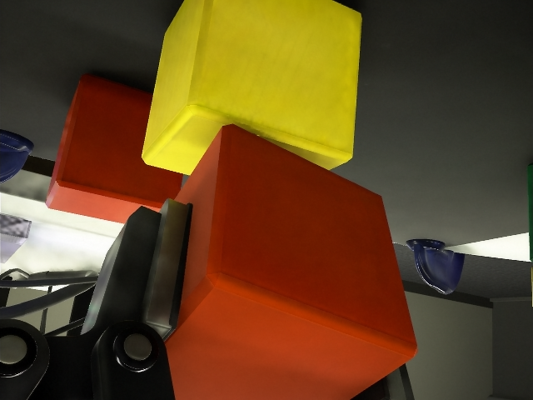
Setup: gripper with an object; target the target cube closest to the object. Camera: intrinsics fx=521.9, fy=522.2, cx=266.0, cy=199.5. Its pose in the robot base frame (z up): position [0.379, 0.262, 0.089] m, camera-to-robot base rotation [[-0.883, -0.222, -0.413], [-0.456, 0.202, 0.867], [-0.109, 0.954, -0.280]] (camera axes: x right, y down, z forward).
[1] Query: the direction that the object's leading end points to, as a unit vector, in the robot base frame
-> [-0.15, 0.49, -0.86]
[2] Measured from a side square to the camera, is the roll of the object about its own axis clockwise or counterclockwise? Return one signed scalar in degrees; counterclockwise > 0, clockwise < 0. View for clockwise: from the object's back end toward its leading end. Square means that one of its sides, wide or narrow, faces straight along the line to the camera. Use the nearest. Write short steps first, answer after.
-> Across its leading end, its midline runs from (184, 182) to (332, 245)
Square to the camera, that would run from (177, 214) to (347, 216)
So it's rolled about 30° clockwise
Final answer: -30
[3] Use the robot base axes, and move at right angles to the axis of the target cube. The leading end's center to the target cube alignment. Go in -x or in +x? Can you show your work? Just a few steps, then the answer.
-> Move right ≈ -8.5 mm, along [-0.92, -0.40, 0.00]
Move away from the camera ≈ 2.8 mm, along [-0.40, 0.92, 0.00]
x: -8.5 × -0.92 + 2.8 × -0.4 = 6.7 mm
Final answer: +x
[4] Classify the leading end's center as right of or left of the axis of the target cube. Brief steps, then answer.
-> Leading end at (262, 215), target cube at (239, 163)
Gap along the axis ≈ 16.0 mm
Pushed straight on, it lands at (268, 163)
Its miss has a component of 28.6 px right
Scale that way ≈ 3.35 px/mm
Offset = 28.6 / 3.35 = 8.5 mm
Final answer: right
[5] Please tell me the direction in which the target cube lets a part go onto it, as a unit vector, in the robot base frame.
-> [0.00, 0.00, -1.00]
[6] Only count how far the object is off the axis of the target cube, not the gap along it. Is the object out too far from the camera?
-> No
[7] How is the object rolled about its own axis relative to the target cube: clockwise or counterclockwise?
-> clockwise
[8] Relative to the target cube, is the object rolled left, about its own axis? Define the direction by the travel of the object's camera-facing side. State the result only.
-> no
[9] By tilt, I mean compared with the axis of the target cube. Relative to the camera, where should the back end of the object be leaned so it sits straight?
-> Away from the camera
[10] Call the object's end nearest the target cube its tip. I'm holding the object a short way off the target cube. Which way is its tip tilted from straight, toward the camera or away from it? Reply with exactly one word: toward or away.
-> away
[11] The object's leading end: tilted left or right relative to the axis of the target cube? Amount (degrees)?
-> left, 3°
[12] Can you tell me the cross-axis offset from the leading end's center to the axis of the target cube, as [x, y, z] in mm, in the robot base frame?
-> [6.7, 6.0, 0.0]
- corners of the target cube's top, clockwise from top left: (190, 111), (353, 162), (273, 197), (140, 164)
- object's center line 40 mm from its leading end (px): (261, 337)
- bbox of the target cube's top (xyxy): [140, 111, 353, 197]
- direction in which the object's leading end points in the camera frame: [0.00, -0.68, 0.73]
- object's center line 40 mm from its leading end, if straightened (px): (245, 360)
